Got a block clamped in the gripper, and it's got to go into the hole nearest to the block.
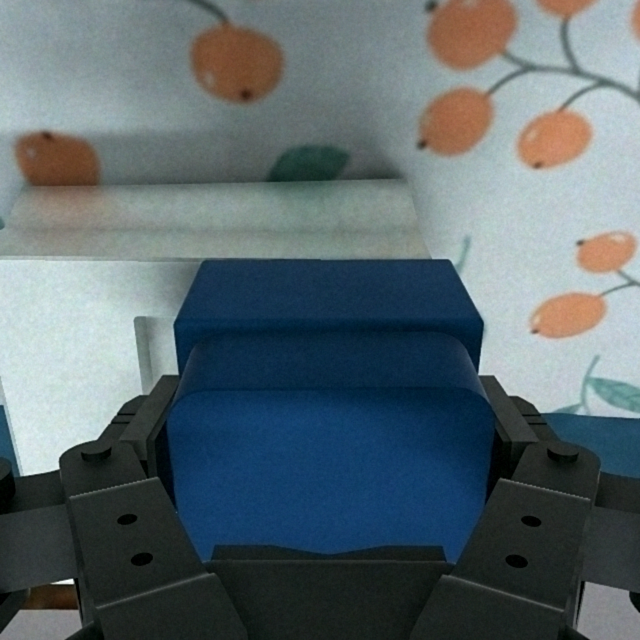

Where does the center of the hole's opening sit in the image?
[258, 418]

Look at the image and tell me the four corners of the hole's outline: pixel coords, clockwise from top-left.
[132, 316], [376, 318], [365, 505], [156, 504]

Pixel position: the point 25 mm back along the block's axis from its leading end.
[327, 419]

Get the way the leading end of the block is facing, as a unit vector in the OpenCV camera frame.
[-0.01, -0.43, 0.90]

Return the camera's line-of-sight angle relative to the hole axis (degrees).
35 deg

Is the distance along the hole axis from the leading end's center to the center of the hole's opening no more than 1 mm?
yes

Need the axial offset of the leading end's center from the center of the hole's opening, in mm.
1.0 mm

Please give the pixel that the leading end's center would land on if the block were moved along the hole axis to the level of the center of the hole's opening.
[326, 365]

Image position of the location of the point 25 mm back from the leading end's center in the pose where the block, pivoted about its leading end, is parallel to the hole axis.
[327, 420]

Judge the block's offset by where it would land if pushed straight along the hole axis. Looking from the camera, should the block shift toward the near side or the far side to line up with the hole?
Far side

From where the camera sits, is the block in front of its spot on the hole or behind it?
in front

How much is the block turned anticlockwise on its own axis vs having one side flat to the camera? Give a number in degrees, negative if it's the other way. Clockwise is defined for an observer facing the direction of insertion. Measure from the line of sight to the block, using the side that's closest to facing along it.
-1

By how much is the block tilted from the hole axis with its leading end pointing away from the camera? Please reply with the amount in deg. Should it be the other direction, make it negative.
1

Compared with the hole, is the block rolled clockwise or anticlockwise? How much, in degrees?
anticlockwise, 1 deg
